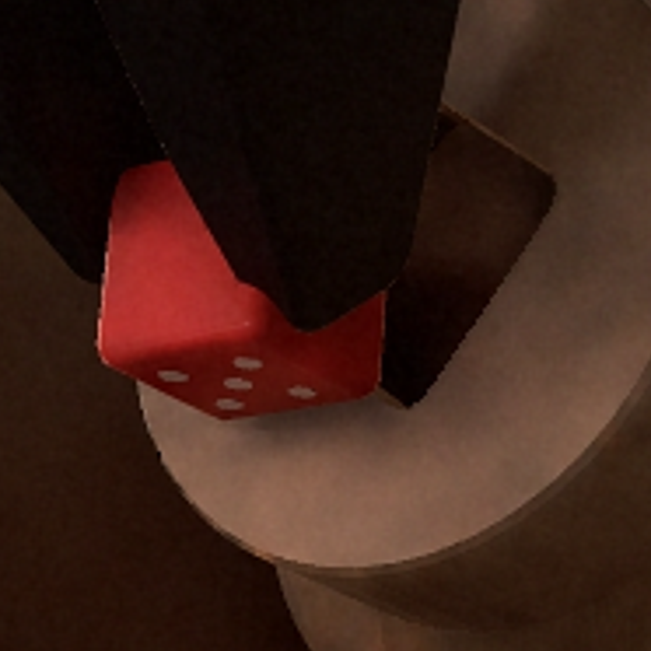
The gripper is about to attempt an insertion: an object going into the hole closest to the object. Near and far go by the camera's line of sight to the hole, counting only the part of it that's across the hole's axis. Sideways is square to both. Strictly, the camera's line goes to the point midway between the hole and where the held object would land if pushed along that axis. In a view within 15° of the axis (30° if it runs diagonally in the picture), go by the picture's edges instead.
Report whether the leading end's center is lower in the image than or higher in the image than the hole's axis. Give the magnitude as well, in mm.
lower, 7.8 mm
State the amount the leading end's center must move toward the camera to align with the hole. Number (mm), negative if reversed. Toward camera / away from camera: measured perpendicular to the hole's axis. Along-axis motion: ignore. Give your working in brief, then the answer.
Leading end at (309, 318), hole at (399, 239)
Gap along the axis ≈ 0.7 mm
Pushed straight in, it lands at (315, 322)
Its miss has a component of 29.5 px away from the camera
Scale that way ≈ 10.99 px/mm
Offset = 29.5 / 10.99 = 2.7 mm
Answer: 2.7
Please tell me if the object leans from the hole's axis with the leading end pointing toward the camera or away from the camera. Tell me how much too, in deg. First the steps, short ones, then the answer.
Leading end at (309, 318)
10 mm back along its center line: (220, 268)
If it were straight, that would be at (220, 267)
The difference has a component of 0.3 px toward the camera
At about 11.06 px/mm, that's 0.3 / 11.06 = 0.0 mm
Its tail end leans asin(0.0 / 10) = 0° that way
Answer: 0 deg
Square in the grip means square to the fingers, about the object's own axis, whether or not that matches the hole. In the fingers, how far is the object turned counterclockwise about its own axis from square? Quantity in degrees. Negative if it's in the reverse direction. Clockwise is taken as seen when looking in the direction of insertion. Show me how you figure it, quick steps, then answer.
Across its leading end, its midline runs from (301, 416) to (316, 223)
Square in the fingers, that would run from (274, 415) to (343, 223)
So it's rolled about 19° counterclockwise
Answer: 19
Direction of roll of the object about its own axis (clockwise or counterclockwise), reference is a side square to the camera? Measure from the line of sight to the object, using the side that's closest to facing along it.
counterclockwise
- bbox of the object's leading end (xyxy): [218, 206, 400, 429]
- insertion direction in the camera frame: [0.52, 0.29, 0.80]
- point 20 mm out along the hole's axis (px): (220, 124)
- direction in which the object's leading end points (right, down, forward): [0.52, 0.28, 0.81]
